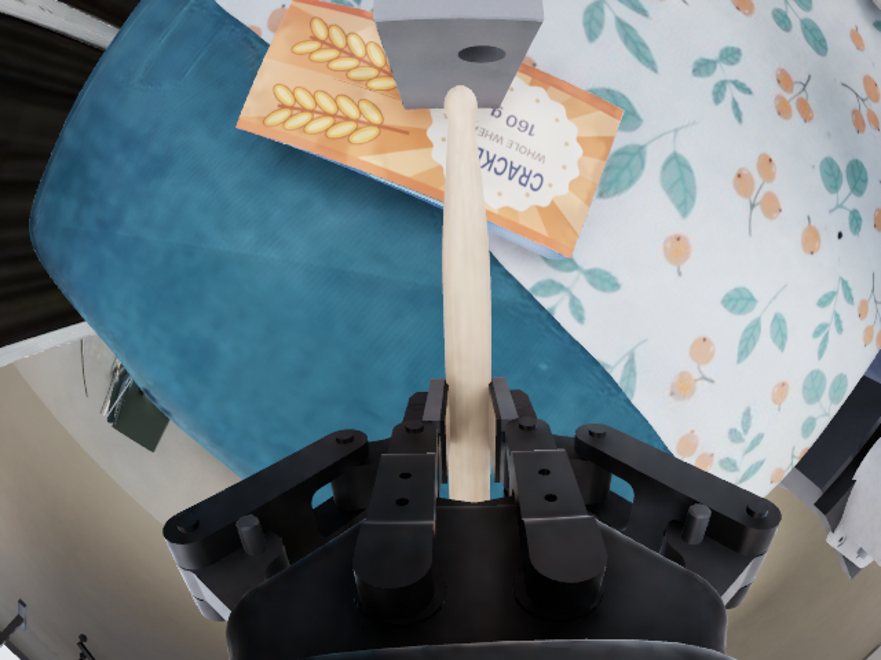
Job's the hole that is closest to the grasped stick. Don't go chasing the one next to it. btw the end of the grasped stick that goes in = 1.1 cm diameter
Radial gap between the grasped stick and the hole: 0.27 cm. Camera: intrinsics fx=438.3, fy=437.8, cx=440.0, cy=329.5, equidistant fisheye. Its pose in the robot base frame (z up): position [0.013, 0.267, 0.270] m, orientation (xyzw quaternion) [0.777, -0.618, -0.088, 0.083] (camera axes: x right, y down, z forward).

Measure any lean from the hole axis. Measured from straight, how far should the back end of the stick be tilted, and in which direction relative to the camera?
2°, away from the camera

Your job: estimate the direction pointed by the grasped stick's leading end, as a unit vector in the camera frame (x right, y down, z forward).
[-0.03, -0.98, -0.20]

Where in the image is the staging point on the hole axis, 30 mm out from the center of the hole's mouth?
(484, 135)

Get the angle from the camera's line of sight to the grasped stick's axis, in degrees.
70

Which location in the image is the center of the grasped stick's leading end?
(459, 86)

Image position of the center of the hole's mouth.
(481, 54)

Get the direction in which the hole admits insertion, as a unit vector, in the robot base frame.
[0.97, 0.24, 0.00]

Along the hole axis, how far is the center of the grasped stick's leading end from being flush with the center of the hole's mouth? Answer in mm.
12.1 mm

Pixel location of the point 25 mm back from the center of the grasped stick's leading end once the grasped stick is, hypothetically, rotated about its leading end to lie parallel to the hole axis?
(461, 156)

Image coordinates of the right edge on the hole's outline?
(506, 54)

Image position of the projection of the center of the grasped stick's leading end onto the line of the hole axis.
(483, 86)

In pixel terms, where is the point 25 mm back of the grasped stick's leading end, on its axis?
(462, 155)

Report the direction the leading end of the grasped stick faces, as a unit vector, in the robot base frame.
[0.97, 0.25, -0.03]

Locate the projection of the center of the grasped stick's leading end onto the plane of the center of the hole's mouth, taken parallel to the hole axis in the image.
(458, 54)
